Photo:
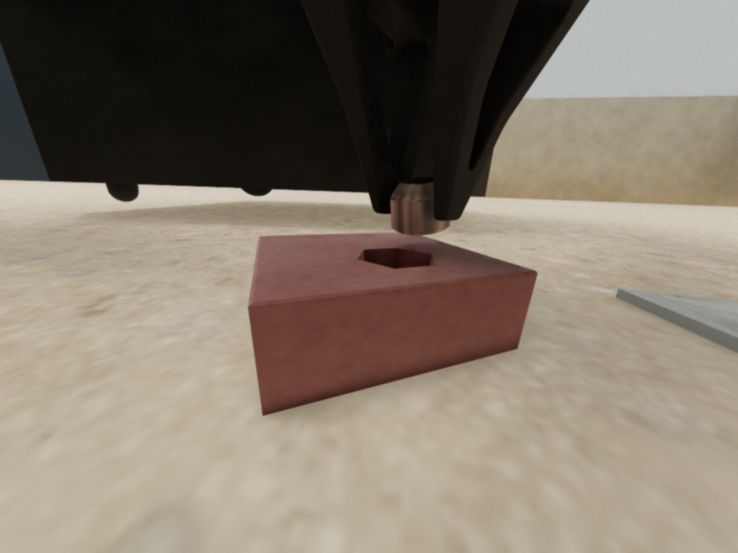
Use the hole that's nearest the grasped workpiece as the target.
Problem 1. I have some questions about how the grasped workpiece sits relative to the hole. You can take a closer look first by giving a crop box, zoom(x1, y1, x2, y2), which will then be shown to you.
zoom(290, 160, 490, 360)
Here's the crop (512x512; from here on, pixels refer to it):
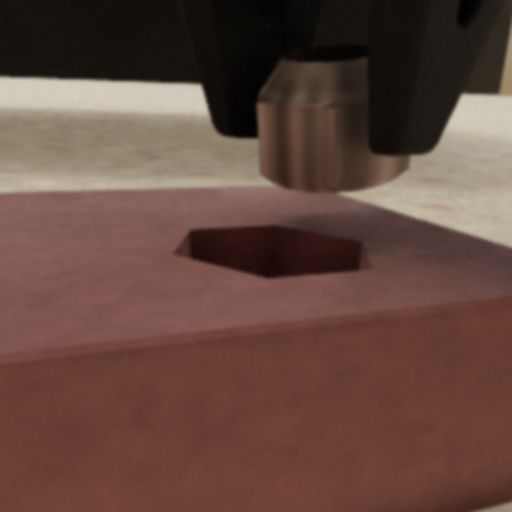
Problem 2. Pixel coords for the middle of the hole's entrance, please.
(272,247)
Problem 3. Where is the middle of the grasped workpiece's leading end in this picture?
(331,170)
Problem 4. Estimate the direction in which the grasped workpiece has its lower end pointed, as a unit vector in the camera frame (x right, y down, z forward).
[0.09, 0.87, 0.48]
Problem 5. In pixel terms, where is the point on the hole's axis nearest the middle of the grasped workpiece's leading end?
(277,180)
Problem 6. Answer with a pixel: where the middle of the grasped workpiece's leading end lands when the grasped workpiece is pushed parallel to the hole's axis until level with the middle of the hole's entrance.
(326,229)
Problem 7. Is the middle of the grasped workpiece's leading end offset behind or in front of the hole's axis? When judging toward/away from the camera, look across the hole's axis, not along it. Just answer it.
Behind
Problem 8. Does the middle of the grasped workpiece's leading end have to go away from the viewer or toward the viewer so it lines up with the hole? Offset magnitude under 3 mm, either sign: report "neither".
Toward
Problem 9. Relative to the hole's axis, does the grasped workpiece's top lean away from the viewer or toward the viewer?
Toward
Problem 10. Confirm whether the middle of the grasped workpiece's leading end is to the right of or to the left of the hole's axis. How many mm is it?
Right, 6.8 mm
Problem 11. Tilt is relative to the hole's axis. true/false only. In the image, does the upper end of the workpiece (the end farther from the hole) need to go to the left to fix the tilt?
false
